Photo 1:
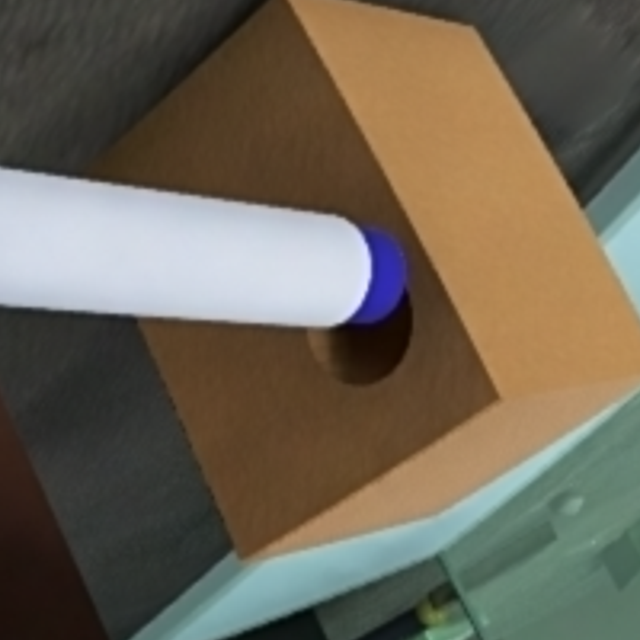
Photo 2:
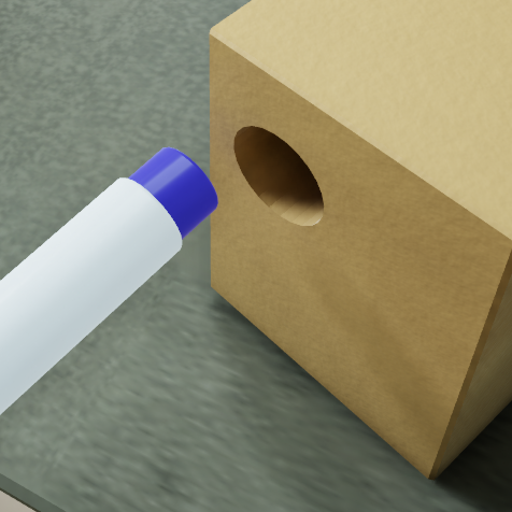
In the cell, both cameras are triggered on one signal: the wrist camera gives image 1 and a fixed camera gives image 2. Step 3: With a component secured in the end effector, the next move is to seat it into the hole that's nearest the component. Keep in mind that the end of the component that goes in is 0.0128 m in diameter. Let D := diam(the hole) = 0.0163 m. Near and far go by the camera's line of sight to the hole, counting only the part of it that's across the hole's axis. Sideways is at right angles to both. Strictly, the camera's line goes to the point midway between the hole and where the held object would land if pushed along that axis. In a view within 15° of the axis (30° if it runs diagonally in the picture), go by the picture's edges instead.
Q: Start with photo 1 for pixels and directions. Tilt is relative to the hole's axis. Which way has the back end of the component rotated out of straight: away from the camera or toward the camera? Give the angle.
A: Away from the camera, 4°

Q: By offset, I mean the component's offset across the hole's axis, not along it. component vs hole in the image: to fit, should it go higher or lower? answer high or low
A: low

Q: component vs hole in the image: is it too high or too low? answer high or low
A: high

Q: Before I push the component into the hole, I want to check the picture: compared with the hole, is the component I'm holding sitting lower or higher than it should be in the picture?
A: higher

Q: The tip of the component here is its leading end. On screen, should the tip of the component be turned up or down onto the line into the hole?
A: up

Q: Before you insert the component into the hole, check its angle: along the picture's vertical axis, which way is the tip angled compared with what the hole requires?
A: Down

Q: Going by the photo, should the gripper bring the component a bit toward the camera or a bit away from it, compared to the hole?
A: A bit away from the camera, 7.1 mm.

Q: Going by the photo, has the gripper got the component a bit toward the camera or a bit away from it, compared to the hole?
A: A bit toward the camera, 7.1 mm.
